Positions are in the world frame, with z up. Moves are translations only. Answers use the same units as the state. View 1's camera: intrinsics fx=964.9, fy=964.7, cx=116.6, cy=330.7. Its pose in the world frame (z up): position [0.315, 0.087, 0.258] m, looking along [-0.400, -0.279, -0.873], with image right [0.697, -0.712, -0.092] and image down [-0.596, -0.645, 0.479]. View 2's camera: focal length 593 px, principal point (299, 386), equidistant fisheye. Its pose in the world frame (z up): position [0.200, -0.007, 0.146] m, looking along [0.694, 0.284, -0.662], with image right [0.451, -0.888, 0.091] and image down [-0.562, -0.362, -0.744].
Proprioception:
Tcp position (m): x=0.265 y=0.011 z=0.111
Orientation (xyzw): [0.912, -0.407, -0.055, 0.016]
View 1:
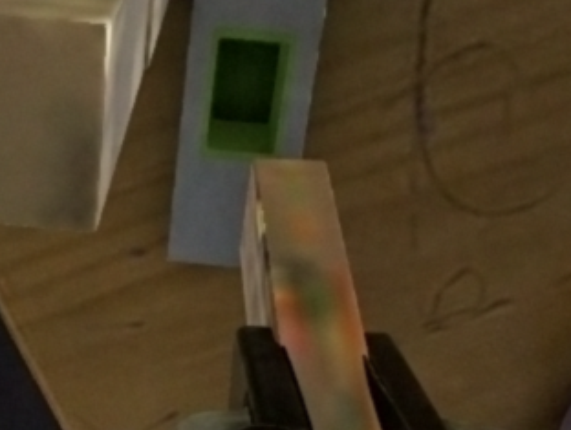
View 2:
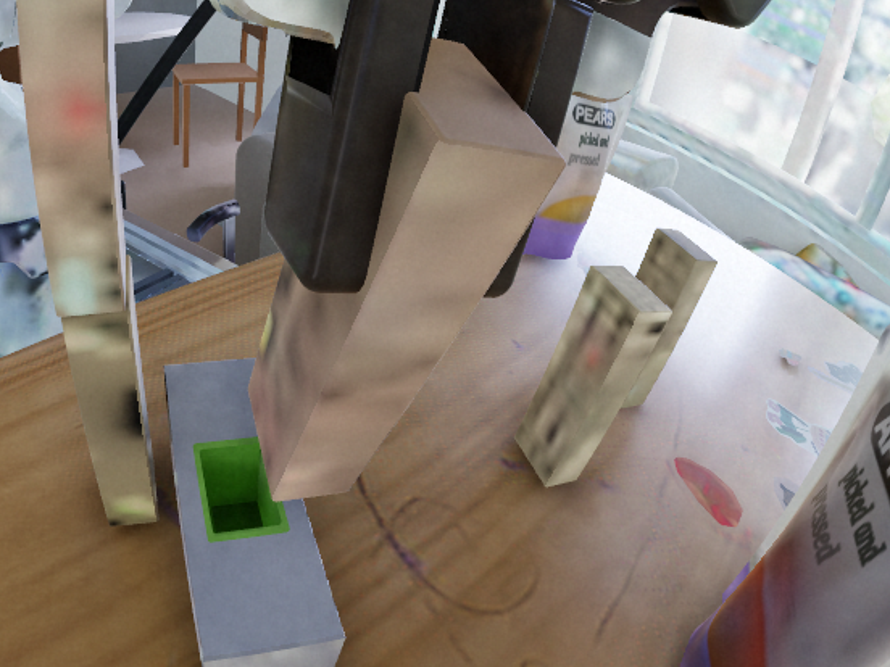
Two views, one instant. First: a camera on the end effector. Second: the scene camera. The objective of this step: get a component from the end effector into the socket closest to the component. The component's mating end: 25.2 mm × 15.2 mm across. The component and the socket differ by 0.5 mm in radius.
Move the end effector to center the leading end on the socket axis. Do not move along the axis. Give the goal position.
x=0.271 y=0.027 z=0.111
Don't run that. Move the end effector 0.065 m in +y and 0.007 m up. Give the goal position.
x=0.265 y=0.076 z=0.118
